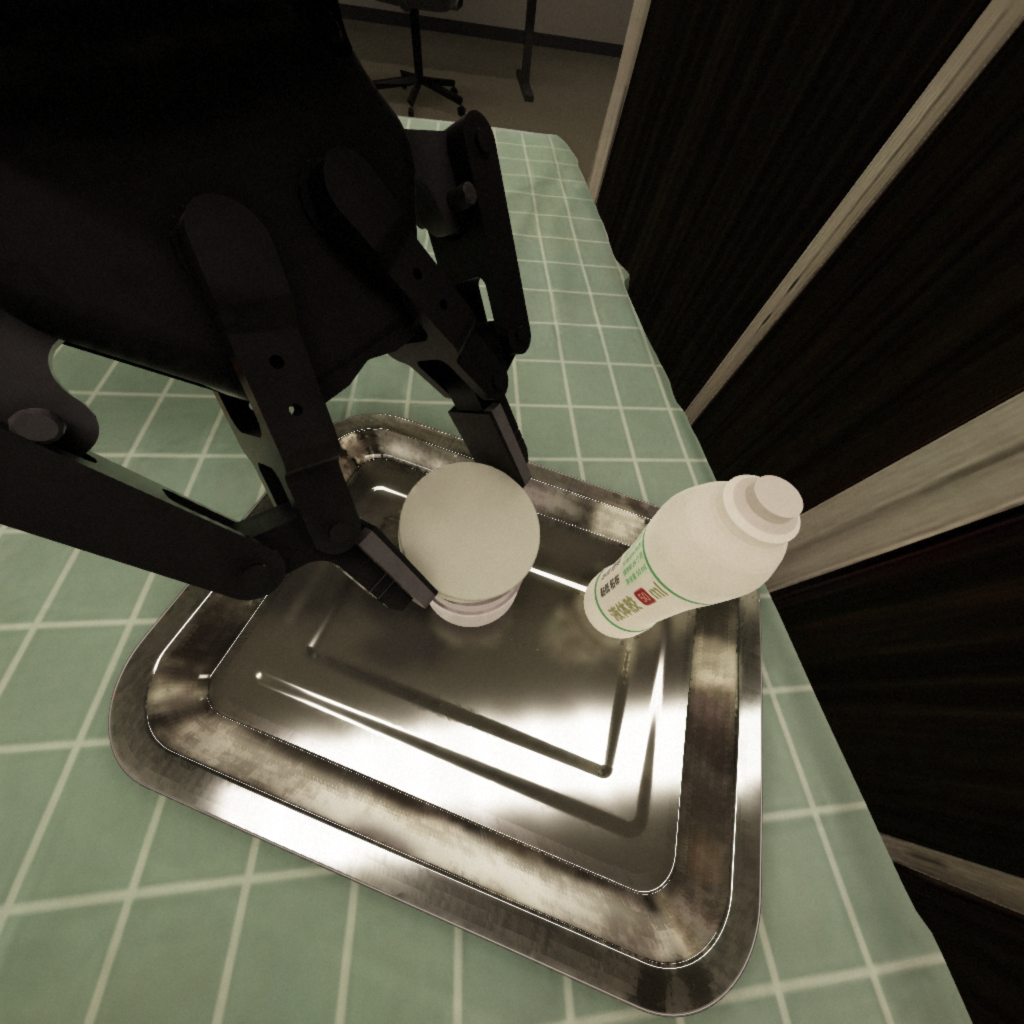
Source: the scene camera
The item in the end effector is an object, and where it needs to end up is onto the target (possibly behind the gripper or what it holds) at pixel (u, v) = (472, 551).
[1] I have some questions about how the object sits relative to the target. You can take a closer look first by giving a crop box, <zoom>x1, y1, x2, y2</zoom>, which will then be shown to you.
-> <zoom>330, 420, 590, 680</zoom>
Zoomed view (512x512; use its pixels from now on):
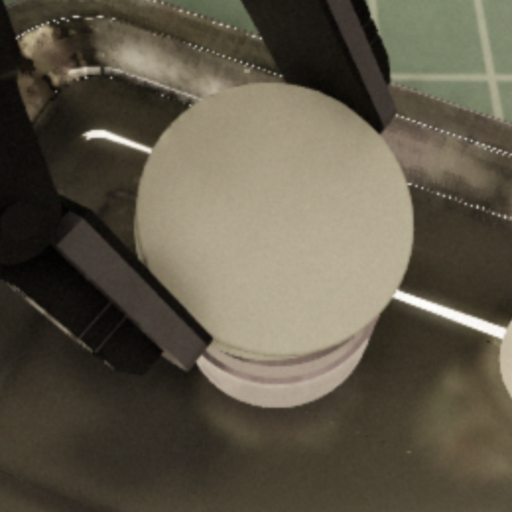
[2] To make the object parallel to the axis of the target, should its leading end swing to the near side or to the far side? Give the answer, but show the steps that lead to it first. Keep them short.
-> Leading end at [271, 225]
10 mm back along its center line: [282, 212]
If it were straight, that would be at [271, 203]
The difference has a component of 8.6 px to the near side
At about 4.78 px/mm, that's 8.6 / 4.78 = 1.8 mm
Its top leans asin(1.8 / 10) = 10° that way, so its leading end points to the far side
Final answer: near side
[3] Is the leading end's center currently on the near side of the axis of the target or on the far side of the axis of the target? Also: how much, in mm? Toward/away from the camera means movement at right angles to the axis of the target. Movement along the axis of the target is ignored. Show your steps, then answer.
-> Leading end at [271, 225], target at [280, 258]
Gap along the axis ≈ 8.7 mm
Pushed straight on, it lands at [272, 242]
Its miss has a component of 16.0 px to the far side
Scale that way ≈ 4.4 px/mm
Offset = 16.0 / 4.4 = 3.6 mm
Final answer: far side, 3.6 mm
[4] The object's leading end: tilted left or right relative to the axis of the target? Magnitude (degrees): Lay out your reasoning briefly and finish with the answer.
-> Leading end at [271, 225]
10 mm back along its center line: [282, 212]
If it were straight, that would be at [271, 203]
The difference has a component of 11.0 px right
At about 5.34 px/mm, that's 11.0 / 5.34 = 2.1 mm
Its top leans asin(2.1 / 10) = 12° that way, so its leading end points left
Final answer: left, 12 degrees
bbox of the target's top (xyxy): [169, 164, 386, 366]
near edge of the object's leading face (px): [267, 360]
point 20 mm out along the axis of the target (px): [280, 217]
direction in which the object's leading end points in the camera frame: [-0.31, 0.29, 0.90]
